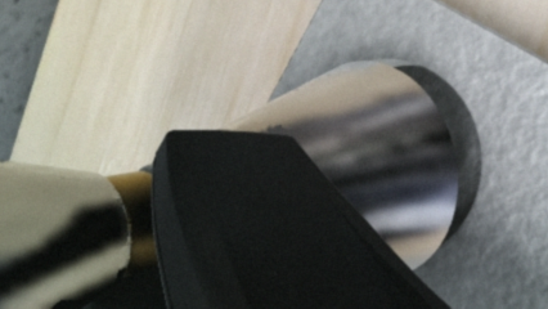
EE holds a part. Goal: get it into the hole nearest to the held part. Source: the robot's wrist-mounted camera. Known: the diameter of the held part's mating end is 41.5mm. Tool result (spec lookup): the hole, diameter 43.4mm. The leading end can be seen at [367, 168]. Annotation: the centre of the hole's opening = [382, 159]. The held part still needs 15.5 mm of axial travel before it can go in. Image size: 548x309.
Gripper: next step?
Tilt the part's tail end 5° toward the top of the picture and 17° toward the viewer, pivoting on its leading end. Move the part 1.6 mm toward the top of the picture and 2.8 mm away from the viewer. Then slide it straight in.
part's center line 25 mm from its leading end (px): [271, 190]
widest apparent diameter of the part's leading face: 218 px
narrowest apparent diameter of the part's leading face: 164 px
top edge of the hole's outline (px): [374, 59]
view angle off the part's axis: 41°
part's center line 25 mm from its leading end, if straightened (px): [306, 175]
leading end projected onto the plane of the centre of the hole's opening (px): [395, 165]
